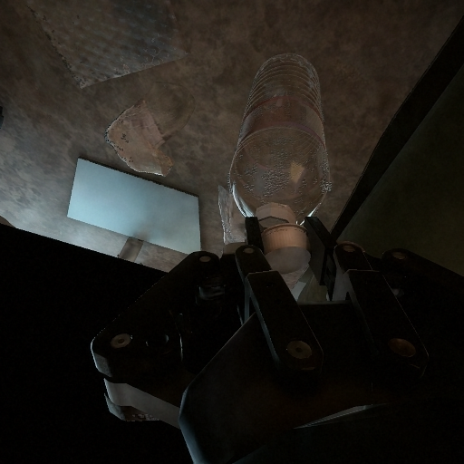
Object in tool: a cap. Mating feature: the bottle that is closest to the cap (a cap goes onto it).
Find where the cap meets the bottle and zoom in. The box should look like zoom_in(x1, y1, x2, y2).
zoom_in(220, 160, 340, 280)
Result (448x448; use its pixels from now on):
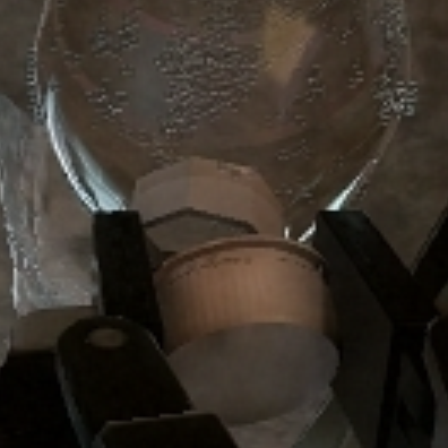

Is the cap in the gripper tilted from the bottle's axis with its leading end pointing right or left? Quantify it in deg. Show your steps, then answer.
Leading end at (229, 299)
10 mm back along its center line: (242, 355)
If it were straight, that would be at (225, 352)
The difference has a component of 17.4 px right
At about 7.15 px/mm, that's 17.4 / 7.15 = 2.4 mm
Its tail end leans asin(2.4 / 10) = 14° that way, so its leading end points left
Final answer: Left, 14°

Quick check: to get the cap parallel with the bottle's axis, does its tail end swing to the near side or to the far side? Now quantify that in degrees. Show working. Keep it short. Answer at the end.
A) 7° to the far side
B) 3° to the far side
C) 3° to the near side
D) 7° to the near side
Leading end at (229, 299)
10 mm back along its center line: (242, 355)
If it were straight, that would be at (225, 352)
The difference has a component of 2.7 px to the far side
At about 4.35 px/mm, that's 2.7 / 4.35 = 0.6 mm
Its tail end leans asin(0.6 / 10) = 3° that way, so its leading end points to the near side
Final answer: C

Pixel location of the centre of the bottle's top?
(196, 266)

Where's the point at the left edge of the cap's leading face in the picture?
(126, 310)

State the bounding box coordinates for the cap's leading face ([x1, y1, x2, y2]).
[126, 233, 332, 357]

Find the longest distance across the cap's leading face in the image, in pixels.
209 px

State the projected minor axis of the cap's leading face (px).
118 px

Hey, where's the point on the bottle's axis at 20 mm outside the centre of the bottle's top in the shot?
(186, 371)

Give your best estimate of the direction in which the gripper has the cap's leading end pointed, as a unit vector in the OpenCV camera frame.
[-0.09, -0.78, 0.62]

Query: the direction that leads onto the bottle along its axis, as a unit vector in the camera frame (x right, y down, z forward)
[0.16, -0.74, 0.66]

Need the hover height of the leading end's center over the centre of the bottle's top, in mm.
5.8 mm
